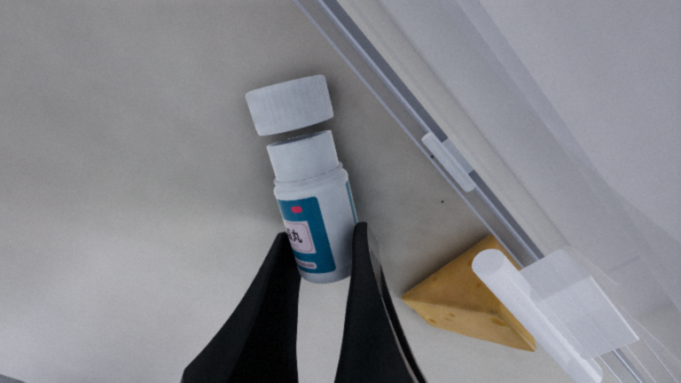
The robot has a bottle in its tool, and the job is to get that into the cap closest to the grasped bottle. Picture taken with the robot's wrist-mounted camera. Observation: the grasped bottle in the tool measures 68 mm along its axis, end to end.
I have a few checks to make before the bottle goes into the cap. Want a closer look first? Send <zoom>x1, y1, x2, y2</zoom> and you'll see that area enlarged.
<zoom>140, 60, 390, 310</zoom>
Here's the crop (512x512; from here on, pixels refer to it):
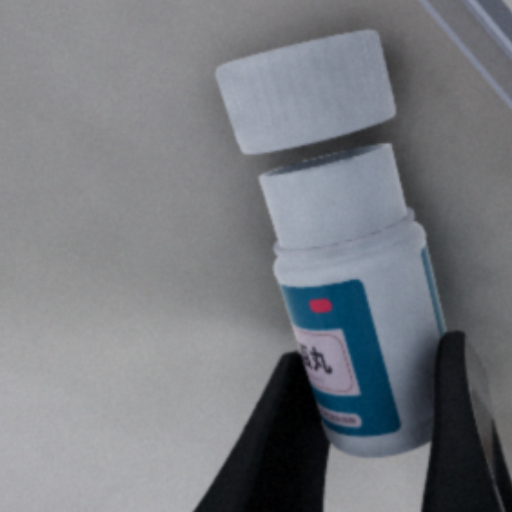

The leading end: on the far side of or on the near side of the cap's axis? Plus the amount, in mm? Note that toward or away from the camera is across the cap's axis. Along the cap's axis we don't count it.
Can't tell exactly from this view: probably between 15 mm to the near side and 2 mm to the far side. A closer look or another angle would help.

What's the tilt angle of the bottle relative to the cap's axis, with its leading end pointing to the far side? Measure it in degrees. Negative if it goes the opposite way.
4
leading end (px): (325, 159)
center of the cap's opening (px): (319, 132)
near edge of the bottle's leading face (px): (326, 164)
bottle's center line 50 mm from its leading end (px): (378, 354)
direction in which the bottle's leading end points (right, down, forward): [-0.22, -0.93, -0.29]
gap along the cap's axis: 6 mm
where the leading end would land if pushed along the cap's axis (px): (318, 133)
